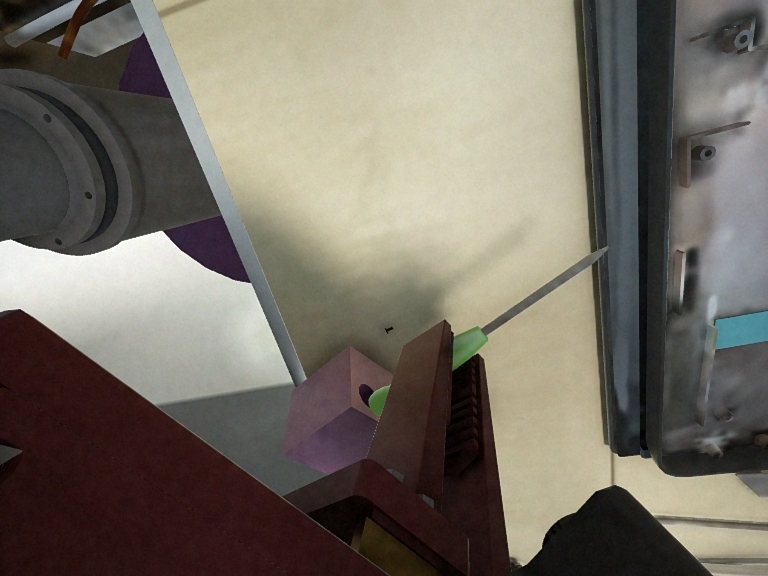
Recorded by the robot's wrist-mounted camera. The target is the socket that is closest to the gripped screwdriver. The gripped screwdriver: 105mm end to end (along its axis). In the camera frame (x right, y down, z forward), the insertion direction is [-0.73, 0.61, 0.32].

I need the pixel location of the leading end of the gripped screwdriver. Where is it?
(375, 406)
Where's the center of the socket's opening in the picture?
(368, 396)
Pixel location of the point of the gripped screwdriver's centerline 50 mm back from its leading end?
(470, 341)
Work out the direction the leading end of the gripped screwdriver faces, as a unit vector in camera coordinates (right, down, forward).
[-0.73, 0.61, 0.33]
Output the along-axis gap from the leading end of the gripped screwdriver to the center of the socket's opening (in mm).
6 mm
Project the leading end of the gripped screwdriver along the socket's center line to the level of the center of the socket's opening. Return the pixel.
(365, 413)
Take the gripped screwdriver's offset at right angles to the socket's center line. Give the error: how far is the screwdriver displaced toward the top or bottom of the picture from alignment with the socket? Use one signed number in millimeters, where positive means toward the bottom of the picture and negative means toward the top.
+5 mm
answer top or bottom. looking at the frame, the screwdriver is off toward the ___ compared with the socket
bottom
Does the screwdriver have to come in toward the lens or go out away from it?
out
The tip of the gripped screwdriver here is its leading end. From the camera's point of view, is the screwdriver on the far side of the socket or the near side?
The near side
